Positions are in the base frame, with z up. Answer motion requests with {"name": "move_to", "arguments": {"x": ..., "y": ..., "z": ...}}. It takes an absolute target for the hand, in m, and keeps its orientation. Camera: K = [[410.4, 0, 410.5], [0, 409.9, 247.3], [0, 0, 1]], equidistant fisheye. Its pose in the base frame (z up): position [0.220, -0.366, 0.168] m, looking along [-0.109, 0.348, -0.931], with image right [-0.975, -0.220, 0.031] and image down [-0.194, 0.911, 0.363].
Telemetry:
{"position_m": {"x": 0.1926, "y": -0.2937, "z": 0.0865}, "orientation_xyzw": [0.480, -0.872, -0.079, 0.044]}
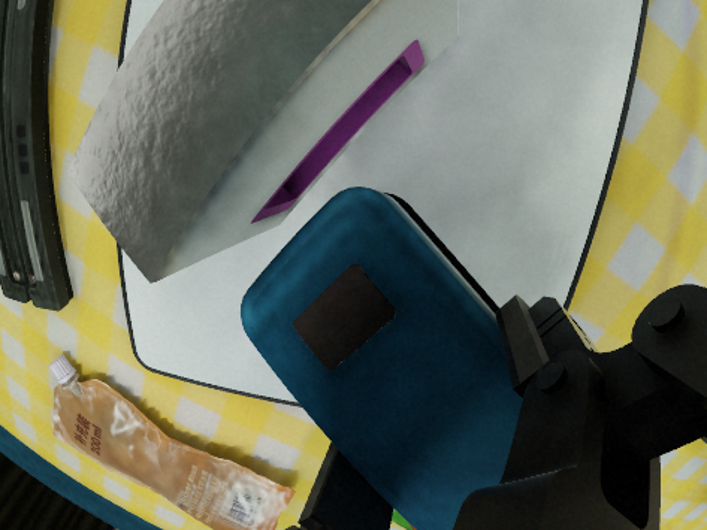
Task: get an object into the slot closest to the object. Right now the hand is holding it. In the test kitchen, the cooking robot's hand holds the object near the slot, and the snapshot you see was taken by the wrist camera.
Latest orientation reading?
[0.480, -0.872, -0.079, 0.044]
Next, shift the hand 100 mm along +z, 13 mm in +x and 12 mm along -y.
{"name": "move_to", "arguments": {"x": 0.2056, "y": -0.3057, "z": 0.1865}}
